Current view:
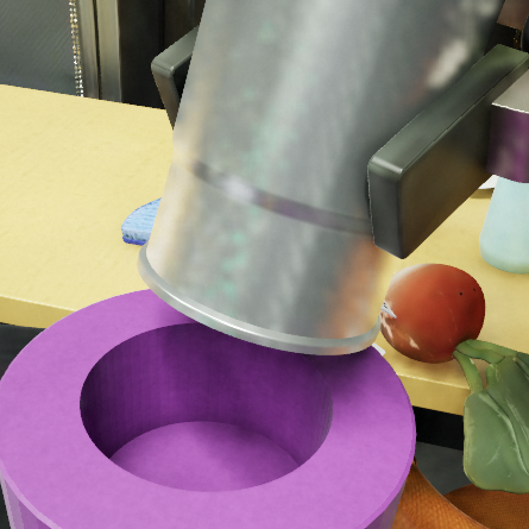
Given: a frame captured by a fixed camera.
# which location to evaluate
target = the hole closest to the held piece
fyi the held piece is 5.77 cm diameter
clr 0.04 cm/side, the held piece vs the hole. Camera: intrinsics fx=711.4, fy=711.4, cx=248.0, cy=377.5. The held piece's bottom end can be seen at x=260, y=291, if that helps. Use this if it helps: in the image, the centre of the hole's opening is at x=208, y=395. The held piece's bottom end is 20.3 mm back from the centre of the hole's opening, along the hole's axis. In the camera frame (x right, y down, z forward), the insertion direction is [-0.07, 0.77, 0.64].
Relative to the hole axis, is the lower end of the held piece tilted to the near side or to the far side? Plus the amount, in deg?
Near side, 11.5°

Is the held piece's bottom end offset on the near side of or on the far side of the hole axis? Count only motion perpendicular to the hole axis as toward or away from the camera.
Far side

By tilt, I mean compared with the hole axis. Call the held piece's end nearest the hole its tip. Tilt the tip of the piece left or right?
Right

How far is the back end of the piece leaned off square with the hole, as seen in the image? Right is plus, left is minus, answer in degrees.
12.0°

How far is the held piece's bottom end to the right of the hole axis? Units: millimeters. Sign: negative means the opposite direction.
+10.2

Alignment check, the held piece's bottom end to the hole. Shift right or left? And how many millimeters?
Left, 10.2 mm

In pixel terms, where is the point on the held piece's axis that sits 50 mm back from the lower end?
x=332, y=66

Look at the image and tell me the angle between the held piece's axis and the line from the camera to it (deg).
69.7°

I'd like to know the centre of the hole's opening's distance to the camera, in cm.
16.7 cm

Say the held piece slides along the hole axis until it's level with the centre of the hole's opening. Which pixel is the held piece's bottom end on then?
x=253, y=359

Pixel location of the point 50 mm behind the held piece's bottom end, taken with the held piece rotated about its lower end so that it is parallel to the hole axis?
x=282, y=65

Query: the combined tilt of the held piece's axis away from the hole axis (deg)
16.6°
